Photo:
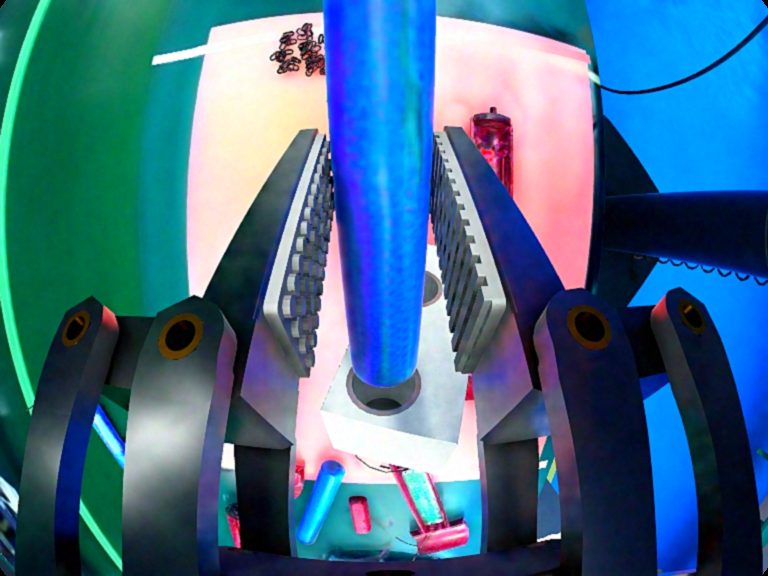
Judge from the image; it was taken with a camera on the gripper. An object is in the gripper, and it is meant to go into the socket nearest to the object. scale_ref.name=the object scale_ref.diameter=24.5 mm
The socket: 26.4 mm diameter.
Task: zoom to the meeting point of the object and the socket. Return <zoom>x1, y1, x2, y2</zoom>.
<zoom>130, 150, 530, 550</zoom>
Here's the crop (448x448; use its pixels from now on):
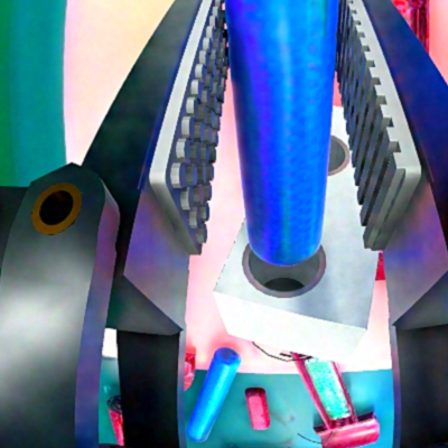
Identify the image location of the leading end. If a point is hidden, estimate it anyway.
[285, 240]
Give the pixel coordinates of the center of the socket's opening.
[284, 260]
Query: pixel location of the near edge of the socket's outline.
[283, 292]
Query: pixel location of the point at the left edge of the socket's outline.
[248, 259]
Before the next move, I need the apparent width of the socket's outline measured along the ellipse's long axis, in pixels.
72
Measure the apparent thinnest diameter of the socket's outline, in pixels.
61
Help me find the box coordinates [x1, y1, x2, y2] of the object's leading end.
[250, 214, 320, 268]
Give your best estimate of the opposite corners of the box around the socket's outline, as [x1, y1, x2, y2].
[248, 231, 319, 291]
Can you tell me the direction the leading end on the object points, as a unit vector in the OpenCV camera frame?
[0.01, 0.80, 0.61]
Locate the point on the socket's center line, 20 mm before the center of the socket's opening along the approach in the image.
[284, 229]
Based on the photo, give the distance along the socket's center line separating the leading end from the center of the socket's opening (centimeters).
1.38
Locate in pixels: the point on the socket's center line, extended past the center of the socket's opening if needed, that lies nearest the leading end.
[284, 239]
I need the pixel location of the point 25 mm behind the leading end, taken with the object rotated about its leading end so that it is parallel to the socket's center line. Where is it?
[285, 192]
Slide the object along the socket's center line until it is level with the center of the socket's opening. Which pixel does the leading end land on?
[284, 260]
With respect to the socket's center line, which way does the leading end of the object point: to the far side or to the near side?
Near side
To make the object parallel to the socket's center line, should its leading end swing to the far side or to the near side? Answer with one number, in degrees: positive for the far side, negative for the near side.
6
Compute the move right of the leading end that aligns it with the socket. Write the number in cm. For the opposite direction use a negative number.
-0.02
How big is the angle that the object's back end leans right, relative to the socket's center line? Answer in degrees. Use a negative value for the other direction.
-1
